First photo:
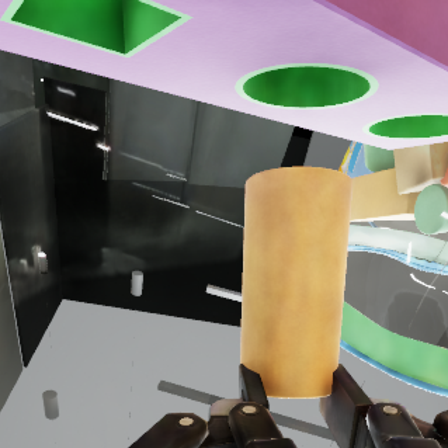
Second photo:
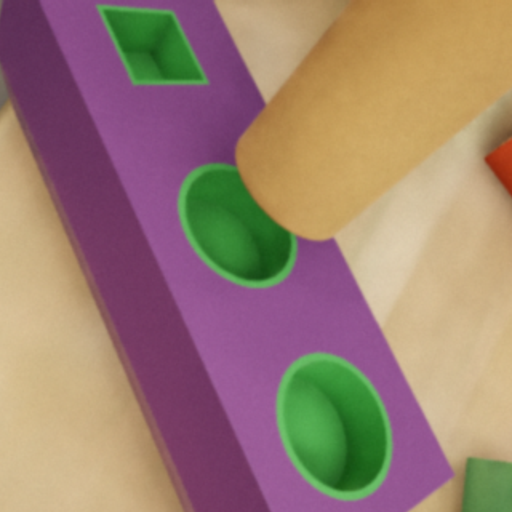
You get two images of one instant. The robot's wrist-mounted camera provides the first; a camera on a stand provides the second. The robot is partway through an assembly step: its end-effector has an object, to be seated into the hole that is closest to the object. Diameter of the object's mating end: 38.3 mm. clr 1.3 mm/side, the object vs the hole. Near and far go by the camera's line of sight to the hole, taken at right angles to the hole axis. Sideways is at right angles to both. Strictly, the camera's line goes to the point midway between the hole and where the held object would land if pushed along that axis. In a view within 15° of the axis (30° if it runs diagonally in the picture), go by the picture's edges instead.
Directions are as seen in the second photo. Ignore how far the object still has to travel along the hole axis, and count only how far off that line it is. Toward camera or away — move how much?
3.9 mm away from the camera.
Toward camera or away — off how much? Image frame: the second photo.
3.9 mm toward the camera.
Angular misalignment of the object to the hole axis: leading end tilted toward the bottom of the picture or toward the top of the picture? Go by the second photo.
Down
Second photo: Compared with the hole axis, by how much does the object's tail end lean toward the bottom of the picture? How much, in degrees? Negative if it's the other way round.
-2
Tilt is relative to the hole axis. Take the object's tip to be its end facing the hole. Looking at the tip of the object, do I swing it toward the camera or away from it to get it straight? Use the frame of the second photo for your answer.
Away
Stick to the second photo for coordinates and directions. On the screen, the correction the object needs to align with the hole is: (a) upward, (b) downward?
(a) upward
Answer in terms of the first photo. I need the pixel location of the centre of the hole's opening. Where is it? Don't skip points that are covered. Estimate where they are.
(305, 89)
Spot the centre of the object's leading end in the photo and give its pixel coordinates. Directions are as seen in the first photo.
(298, 182)
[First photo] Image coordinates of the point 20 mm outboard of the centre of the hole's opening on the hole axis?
(300, 159)
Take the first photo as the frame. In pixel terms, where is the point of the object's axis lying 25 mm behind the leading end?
(294, 256)
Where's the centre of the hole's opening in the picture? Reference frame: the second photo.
(240, 223)
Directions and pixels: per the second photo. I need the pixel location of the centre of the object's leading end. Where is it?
(288, 186)
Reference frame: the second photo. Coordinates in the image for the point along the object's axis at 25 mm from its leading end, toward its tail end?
(353, 120)
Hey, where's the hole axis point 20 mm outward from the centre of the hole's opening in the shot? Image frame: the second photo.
(277, 188)
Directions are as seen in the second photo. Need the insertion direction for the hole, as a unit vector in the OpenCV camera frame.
[-0.45, 0.34, 0.83]
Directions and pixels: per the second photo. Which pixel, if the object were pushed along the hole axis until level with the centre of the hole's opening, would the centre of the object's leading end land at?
(238, 233)
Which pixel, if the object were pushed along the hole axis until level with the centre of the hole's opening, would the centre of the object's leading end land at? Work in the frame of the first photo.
(305, 93)
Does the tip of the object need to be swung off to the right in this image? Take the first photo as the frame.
Yes.
